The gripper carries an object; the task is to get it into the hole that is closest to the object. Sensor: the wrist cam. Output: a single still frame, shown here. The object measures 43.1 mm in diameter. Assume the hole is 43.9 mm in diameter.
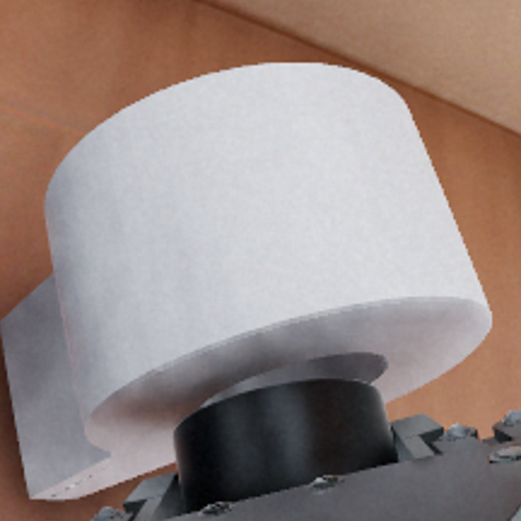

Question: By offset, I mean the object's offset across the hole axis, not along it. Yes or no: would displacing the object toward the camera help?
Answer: No
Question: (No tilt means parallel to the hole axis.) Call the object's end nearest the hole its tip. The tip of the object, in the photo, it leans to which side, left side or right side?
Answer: right
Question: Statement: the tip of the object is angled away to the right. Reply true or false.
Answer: true
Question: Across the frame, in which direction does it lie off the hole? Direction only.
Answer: left
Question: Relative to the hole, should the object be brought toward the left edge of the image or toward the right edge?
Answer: It should be brought toward the right edge.
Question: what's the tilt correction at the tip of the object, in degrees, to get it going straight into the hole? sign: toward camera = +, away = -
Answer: +4°
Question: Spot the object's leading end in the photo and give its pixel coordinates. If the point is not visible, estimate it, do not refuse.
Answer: [277, 418]
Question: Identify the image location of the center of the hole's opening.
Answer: [293, 392]
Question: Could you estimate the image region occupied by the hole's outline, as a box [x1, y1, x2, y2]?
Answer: [196, 352, 388, 426]
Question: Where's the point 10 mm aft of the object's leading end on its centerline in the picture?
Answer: [287, 464]
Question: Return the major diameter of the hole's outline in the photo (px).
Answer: 199 px
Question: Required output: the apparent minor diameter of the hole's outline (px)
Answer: 50 px
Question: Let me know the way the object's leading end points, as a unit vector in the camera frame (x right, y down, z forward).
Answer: [-0.20, -0.85, 0.48]
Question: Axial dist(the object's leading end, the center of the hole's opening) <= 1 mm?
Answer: no
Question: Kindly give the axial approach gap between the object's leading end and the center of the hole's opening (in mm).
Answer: 7.8 mm
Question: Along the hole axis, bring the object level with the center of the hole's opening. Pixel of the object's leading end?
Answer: [267, 382]
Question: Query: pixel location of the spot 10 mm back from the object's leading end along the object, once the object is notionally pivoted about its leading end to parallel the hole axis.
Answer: [290, 464]
